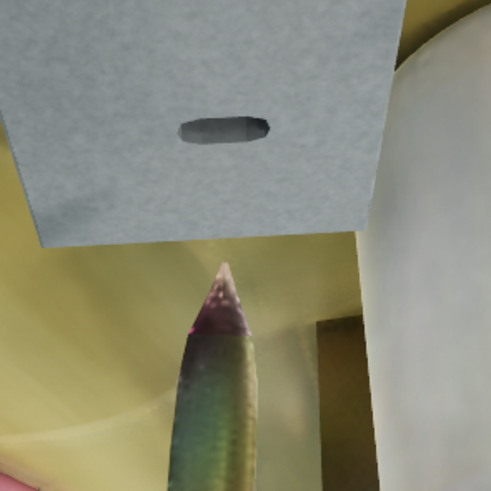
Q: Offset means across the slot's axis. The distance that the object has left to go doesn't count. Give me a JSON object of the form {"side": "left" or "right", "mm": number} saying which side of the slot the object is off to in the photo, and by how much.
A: {"side": "left", "mm": 1}

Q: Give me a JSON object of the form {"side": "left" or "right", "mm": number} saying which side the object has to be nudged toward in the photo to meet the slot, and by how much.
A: {"side": "right", "mm": 1}

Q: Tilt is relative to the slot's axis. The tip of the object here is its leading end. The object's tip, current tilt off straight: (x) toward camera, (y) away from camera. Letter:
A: x

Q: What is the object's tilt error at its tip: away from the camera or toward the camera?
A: The tip is off by 3° toward the camera.

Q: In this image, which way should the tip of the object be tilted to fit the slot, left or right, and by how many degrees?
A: Left, 7 degrees

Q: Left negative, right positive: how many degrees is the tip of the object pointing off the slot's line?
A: 7°
